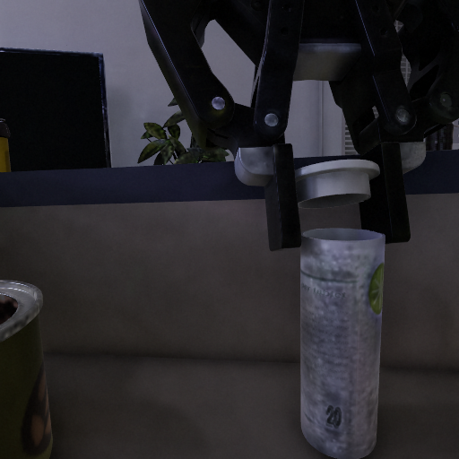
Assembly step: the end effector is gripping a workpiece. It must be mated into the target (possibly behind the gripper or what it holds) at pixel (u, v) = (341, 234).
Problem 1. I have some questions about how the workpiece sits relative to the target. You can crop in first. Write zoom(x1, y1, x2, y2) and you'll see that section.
zoom(260, 140, 420, 300)
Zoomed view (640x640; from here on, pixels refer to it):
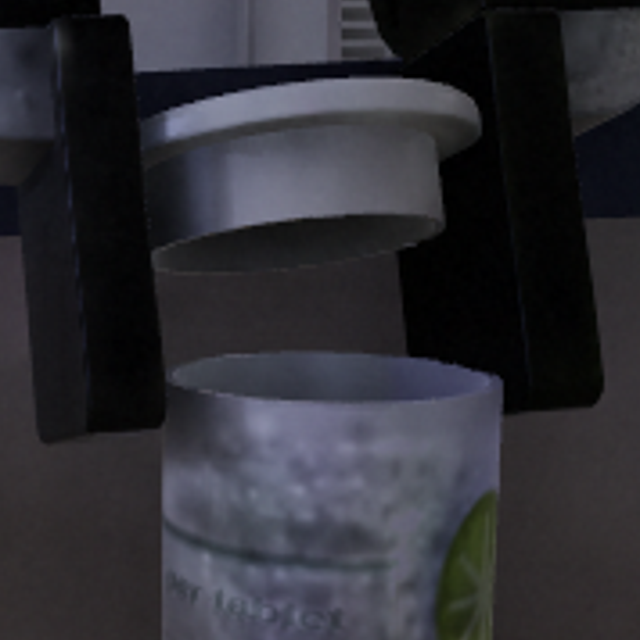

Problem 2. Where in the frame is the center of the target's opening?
(325, 375)

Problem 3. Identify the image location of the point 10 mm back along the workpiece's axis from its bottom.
(278, 145)

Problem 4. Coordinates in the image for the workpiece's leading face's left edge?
(143, 264)

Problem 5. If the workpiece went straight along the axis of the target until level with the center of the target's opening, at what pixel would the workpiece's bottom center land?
(287, 369)

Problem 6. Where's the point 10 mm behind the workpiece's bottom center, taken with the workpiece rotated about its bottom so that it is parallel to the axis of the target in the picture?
(290, 140)

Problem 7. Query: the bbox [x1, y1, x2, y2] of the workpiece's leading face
[142, 213, 445, 274]

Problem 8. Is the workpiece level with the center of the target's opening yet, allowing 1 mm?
No

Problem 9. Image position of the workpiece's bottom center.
(289, 246)

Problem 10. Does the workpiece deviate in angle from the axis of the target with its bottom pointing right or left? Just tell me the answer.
Right

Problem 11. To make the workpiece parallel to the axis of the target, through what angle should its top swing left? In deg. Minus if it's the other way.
-7

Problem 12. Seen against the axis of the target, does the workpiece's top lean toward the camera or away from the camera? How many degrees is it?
Away, 14 degrees

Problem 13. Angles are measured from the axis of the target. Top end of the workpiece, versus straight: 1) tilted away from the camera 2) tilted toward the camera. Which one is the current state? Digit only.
1

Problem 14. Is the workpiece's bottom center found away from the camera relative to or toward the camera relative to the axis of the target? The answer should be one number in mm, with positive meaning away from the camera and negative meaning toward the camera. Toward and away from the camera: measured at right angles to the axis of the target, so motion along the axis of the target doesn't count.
3

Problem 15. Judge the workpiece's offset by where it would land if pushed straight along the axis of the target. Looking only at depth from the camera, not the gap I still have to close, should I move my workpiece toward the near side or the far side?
Toward the near side.
